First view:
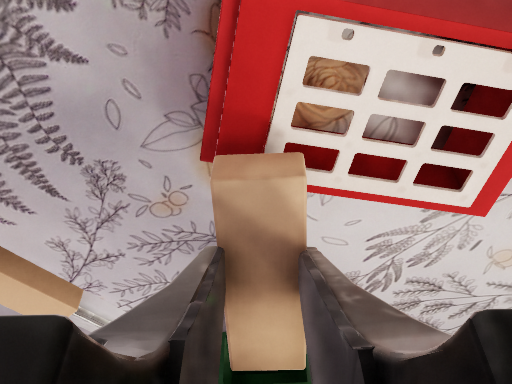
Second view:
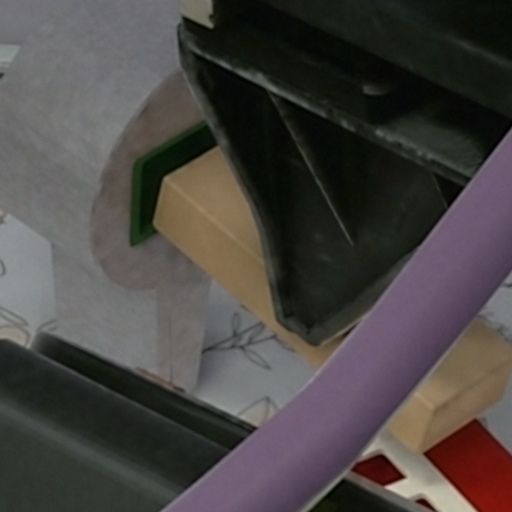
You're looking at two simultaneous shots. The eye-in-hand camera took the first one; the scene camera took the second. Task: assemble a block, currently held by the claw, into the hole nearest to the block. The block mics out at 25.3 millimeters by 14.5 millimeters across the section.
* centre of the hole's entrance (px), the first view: [266, 357]
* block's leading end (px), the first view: [268, 354]
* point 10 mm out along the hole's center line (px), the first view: [265, 342]
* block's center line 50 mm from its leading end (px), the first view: [262, 239]
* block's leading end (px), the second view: [200, 175]
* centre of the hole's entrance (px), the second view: [193, 168]
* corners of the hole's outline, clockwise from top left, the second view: [142, 162], [247, 100], [241, 174], [138, 237]
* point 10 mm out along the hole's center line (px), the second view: [228, 191]
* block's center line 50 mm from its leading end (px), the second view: [376, 325]
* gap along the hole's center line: 3 mm
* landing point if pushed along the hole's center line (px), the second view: [190, 169]
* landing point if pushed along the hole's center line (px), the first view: [268, 358]
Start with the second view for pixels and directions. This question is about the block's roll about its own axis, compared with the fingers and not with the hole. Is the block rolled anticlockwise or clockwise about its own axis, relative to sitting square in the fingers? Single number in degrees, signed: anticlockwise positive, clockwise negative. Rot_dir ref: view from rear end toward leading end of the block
-1
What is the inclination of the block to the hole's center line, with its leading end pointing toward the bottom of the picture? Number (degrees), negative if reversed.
-7
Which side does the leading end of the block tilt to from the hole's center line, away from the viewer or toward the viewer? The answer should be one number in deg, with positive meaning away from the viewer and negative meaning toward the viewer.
-6
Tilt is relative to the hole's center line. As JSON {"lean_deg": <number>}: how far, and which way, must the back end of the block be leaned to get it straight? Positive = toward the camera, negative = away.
{"lean_deg": 6}
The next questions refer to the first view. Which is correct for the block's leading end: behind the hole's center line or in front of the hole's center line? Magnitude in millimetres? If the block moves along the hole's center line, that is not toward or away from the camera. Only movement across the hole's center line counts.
0 mm
